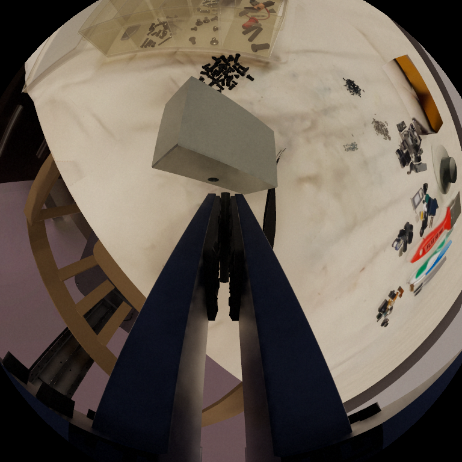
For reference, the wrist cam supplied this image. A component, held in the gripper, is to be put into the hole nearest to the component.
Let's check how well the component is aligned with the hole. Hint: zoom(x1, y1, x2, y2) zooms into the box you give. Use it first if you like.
zoom(170, 150, 270, 250)
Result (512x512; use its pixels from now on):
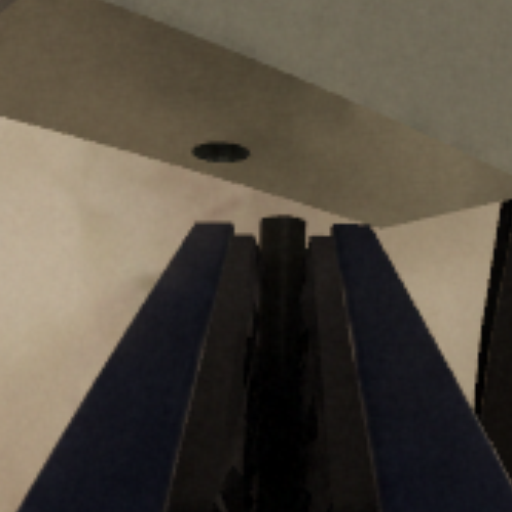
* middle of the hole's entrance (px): [221, 152]
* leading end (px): [283, 222]
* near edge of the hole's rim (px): [220, 142]
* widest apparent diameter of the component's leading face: 47 px
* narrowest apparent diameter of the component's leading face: 13 px
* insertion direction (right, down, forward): [0.02, -1.00, 0.09]
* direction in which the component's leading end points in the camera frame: [0.01, -1.00, 0.08]
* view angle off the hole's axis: 69°
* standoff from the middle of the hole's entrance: 5.8 mm
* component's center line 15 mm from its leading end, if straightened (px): [278, 368]
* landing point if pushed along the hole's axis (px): [284, 168]

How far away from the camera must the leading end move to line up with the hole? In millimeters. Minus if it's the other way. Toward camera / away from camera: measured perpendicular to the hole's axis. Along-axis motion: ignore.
-4.1

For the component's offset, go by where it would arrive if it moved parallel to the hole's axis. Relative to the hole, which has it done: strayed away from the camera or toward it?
away
